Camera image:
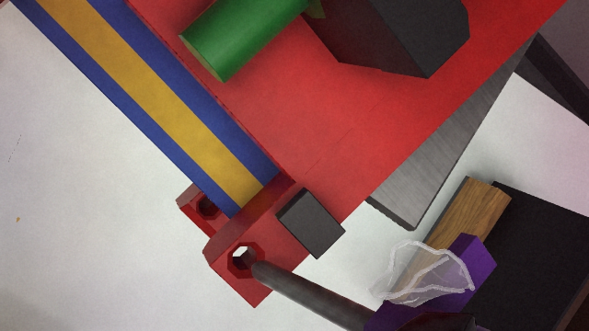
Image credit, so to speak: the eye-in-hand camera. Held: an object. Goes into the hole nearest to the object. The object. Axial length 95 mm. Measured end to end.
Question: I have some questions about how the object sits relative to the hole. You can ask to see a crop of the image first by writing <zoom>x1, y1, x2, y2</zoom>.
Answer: <zoom>200, 230, 300, 330</zoom>
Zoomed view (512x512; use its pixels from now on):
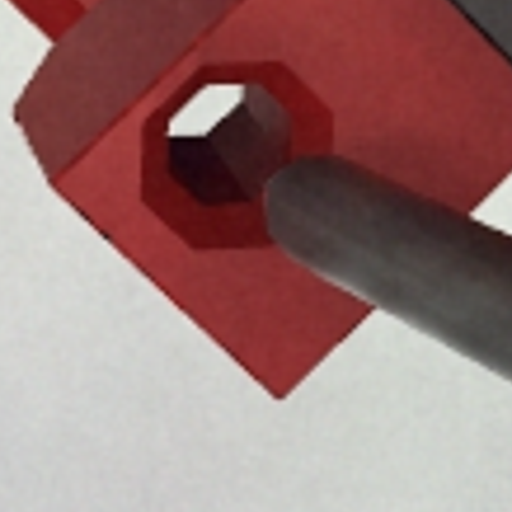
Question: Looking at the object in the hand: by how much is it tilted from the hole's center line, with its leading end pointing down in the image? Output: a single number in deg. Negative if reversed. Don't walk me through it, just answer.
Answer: +7
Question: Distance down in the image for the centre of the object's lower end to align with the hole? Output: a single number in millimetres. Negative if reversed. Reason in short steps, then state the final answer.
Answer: Leading end at (281, 189), hole at (237, 156)
Gap along the axis ≈ 1.8 mm
Pushed straight in, it lands at (273, 178)
Its miss has a component of 26.4 px down in the image
Scale that way ≈ 16.22 px/mm
Offset = 26.4 / 16.22 = 1.6 mm
So: -1.6
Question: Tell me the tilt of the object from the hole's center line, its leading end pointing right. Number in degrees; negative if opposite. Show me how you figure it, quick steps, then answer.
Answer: Leading end at (281, 189)
20 mm back along its center line: (436, 269)
If it were straight, that would be at (376, 325)
The difference has a component of 63.9 px right
At about 18.49 px/mm, that's 63.9 / 18.49 = 3.5 mm
Its back end leans asin(3.5 / 20) = 10° that way, so its leading end points left
So: -10
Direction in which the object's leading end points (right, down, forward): [-0.46, -0.07, 0.88]
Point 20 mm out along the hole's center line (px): (327, 287)
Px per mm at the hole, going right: 16.9
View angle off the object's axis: 27 degrees
